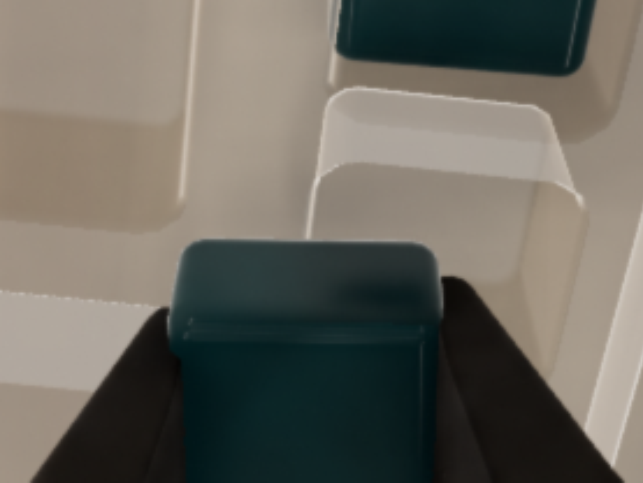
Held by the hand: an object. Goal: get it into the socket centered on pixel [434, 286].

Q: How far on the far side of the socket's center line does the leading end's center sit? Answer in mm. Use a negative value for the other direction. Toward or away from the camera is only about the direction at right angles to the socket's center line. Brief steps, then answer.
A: Leading end at (310, 326), socket at (434, 286)
Gap along the axis ≈ 3.0 mm
Pushed straight in, it lands at (311, 299)
Its miss has a component of 11.5 px to the far side
Scale that way ≈ 9.18 px/mm
Offset = 11.5 / 9.18 = 1.3 mm
So: 1.3
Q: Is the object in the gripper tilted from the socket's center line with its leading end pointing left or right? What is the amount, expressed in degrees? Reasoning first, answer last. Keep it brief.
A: Leading end at (310, 326)
10 mm back along its center line: (306, 427)
If it were straight, that would be at (306, 428)
The difference has a component of 0.7 px left
At about 13.37 px/mm, that's 0.7 / 13.37 = 0.1 mm
Its tail end leans asin(0.1 / 10) = 1° that way, so its leading end points right
So: Right, 1 degree
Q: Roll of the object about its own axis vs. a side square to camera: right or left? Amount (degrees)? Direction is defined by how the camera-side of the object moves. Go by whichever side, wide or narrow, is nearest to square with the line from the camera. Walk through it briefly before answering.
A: Across its leading end, its midline runs from (186, 325) to (434, 328)
Square to the camera, that would run from (186, 321) to (433, 332)
So it's rolled about 2° left
So: Left, 2 degrees
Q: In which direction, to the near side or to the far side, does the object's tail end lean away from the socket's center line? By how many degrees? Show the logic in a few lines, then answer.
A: If it were straight, the object would be seen about 45° from end-on
It's seen about 45° from end-on
Its tail end leans 45 - 45 = 0°
So: 0 degrees
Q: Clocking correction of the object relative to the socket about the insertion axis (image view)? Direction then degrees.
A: CW 7 deg
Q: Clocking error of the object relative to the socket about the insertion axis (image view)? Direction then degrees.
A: CCW 7 deg
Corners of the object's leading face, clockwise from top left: (180, 227), (437, 230), (431, 419), (192, 415)
